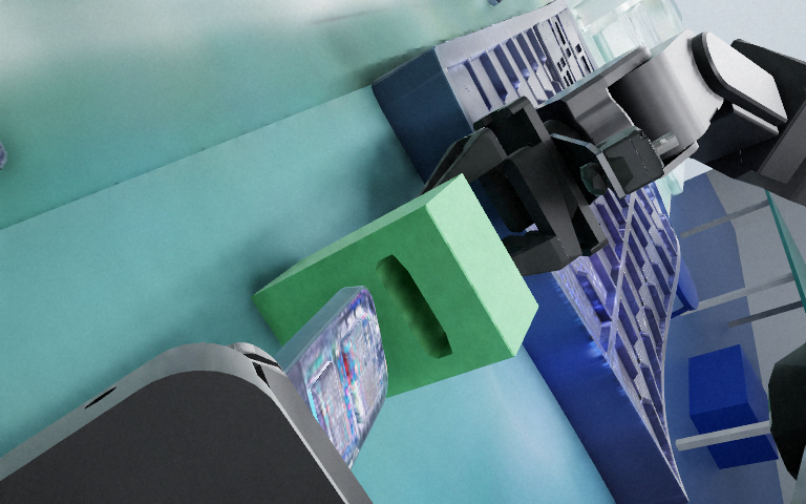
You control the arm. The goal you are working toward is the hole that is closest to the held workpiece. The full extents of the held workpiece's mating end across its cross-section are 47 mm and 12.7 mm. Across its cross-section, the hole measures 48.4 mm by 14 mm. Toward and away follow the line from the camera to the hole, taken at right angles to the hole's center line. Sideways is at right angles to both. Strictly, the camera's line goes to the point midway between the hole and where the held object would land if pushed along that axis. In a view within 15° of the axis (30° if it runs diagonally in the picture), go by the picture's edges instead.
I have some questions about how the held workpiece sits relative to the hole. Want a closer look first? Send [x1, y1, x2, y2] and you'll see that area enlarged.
[250, 180, 510, 440]
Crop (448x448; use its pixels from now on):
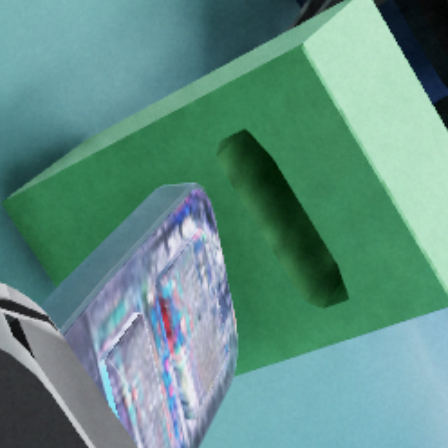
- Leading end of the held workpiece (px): x=207, y=267
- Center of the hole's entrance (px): x=282, y=221
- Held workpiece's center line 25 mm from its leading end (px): x=171, y=320
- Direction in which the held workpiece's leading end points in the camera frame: [0.24, -0.30, 0.92]
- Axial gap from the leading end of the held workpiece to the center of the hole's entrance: 24 mm
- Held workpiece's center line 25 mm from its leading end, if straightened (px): x=152, y=328
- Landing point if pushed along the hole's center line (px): x=252, y=217

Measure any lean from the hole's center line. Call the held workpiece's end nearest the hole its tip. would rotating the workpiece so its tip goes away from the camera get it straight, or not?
no

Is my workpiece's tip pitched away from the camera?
Yes.

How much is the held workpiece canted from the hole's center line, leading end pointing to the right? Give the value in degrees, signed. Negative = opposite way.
-4

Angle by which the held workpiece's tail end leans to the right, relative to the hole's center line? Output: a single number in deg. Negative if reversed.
4

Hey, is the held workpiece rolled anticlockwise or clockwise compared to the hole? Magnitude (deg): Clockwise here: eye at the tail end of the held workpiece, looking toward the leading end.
21° clockwise

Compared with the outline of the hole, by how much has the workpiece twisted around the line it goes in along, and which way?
Clockwise, 21°.

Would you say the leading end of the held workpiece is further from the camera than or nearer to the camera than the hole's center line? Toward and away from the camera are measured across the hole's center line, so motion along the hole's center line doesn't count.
Further
